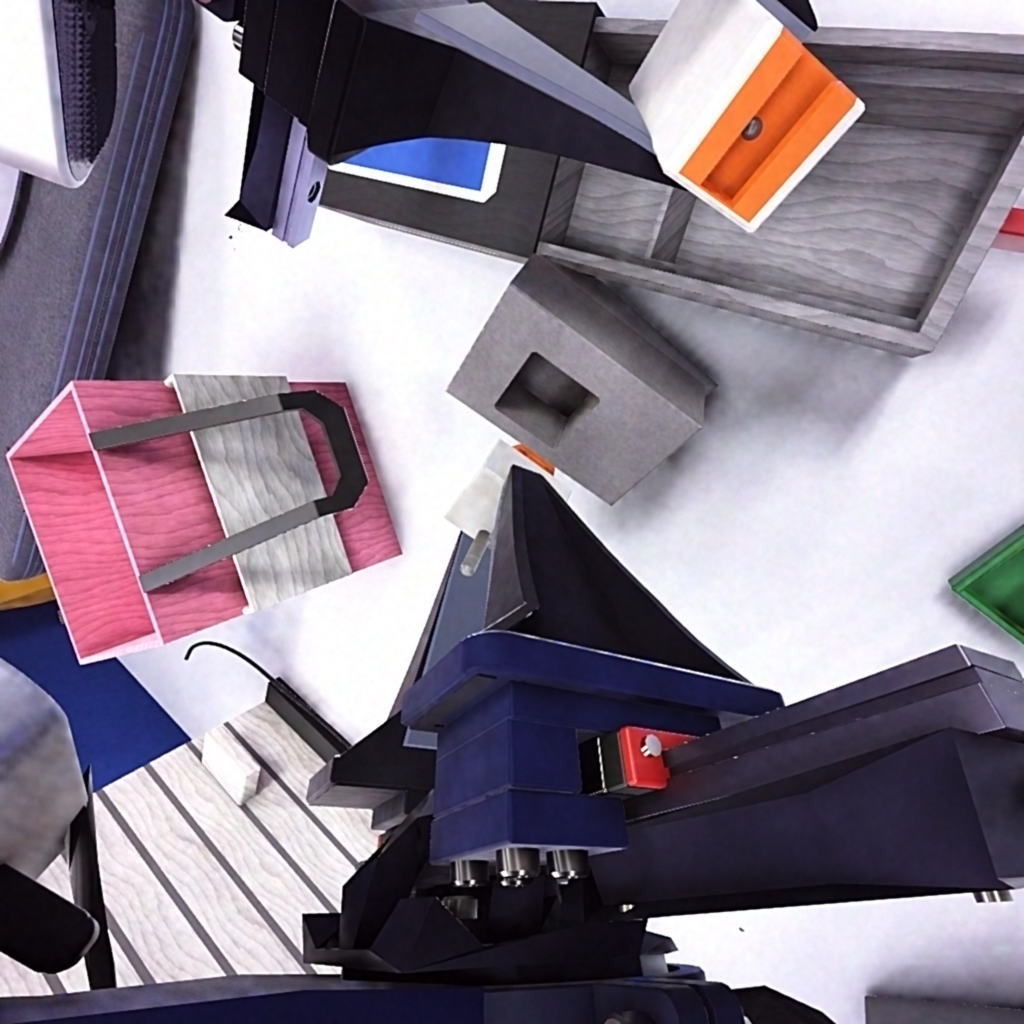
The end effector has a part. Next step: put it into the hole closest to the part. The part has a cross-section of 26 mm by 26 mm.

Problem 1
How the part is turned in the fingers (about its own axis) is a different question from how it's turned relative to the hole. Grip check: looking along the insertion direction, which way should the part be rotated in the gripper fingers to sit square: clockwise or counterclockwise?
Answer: Counterclockwise
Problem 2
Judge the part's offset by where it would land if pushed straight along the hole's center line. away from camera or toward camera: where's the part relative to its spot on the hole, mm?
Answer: away from camera, 7.2 mm
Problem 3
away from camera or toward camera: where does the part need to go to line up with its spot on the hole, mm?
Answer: toward camera, 7.2 mm
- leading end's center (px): (519, 475)
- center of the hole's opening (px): (545, 403)
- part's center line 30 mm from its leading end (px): (487, 542)
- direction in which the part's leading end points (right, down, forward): [0.30, -0.64, 0.71]
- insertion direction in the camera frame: [0.28, -0.65, 0.70]
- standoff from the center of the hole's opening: 30.2 mm
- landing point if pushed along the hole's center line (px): (543, 422)
